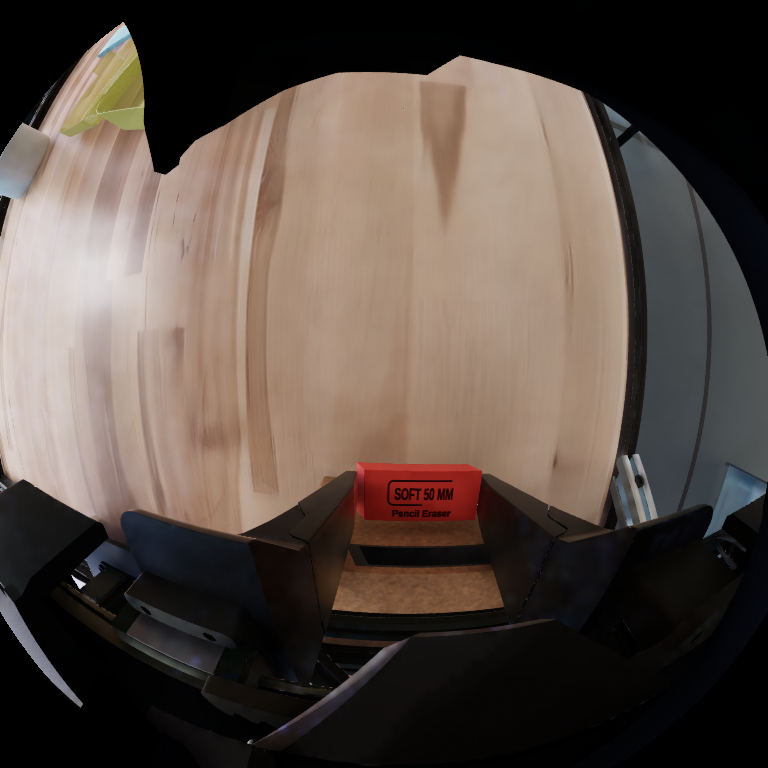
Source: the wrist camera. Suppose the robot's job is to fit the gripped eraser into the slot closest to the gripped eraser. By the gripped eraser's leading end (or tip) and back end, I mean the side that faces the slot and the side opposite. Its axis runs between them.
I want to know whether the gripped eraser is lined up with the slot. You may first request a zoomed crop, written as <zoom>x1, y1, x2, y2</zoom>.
<zoom>330, 450, 590, 710</zoom>
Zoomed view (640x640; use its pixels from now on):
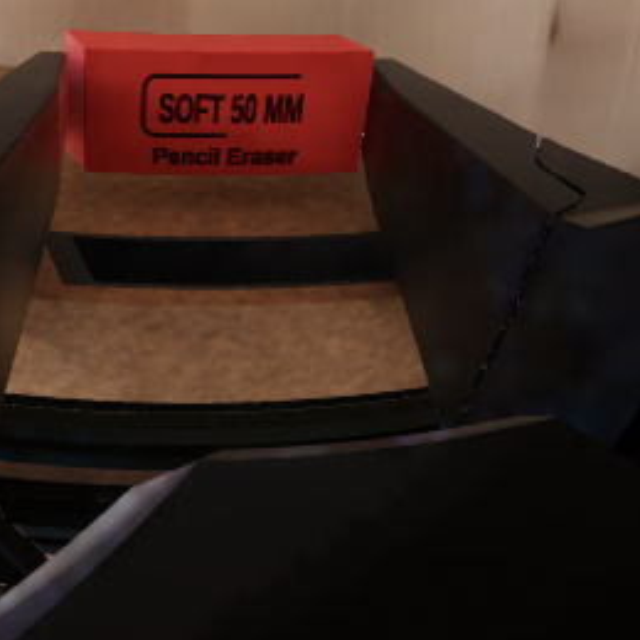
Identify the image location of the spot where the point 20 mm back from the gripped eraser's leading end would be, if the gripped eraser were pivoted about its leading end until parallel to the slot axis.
[218, 42]
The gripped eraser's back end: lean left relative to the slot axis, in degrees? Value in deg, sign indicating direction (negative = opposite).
0
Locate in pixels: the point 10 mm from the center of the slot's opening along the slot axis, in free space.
[245, 205]
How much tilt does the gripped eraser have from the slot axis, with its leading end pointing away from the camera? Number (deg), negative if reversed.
1
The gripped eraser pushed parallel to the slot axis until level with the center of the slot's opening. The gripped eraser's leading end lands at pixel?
[205, 209]
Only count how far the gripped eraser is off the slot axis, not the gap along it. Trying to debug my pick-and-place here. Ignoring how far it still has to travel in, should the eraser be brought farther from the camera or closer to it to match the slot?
Closer
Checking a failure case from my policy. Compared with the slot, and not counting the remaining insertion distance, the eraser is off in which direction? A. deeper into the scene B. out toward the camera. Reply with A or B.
A
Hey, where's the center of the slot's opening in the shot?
[238, 262]
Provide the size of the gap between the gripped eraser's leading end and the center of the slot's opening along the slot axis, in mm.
9 mm
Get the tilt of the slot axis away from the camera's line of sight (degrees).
52 degrees
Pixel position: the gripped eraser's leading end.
[209, 163]
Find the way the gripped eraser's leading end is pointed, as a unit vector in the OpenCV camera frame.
[-0.03, 0.99, 0.13]
